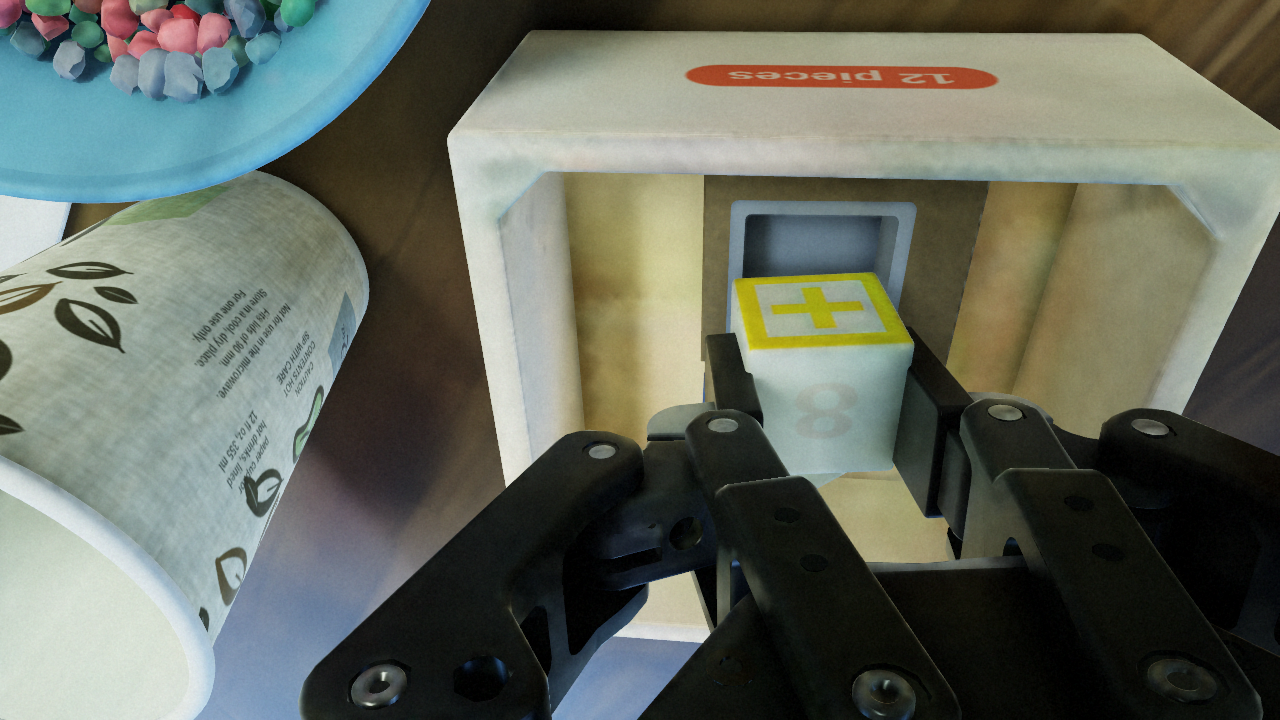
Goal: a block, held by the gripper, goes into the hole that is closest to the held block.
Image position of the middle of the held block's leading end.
[798, 335]
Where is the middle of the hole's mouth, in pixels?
[814, 280]
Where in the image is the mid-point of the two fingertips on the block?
[803, 373]
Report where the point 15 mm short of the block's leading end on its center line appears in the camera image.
[811, 374]
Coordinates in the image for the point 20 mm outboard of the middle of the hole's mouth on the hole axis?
[821, 334]
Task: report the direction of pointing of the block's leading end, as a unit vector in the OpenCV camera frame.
[-0.01, -0.54, 0.84]
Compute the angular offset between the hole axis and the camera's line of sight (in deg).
31°
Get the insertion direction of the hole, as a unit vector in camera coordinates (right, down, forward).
[0.10, -0.60, 0.80]
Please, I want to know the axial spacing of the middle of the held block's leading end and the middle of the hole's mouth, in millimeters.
5 mm
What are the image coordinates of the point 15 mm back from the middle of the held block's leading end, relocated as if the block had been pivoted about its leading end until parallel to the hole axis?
[802, 378]
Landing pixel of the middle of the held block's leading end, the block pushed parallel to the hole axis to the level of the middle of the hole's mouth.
[797, 321]
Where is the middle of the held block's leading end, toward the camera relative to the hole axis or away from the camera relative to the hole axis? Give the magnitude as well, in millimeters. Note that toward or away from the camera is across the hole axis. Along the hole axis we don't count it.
away, 10 mm
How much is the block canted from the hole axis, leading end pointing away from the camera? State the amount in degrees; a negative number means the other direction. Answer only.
+2
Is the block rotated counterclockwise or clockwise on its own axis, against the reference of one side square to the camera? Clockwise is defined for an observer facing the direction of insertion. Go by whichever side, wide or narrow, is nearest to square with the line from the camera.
clockwise
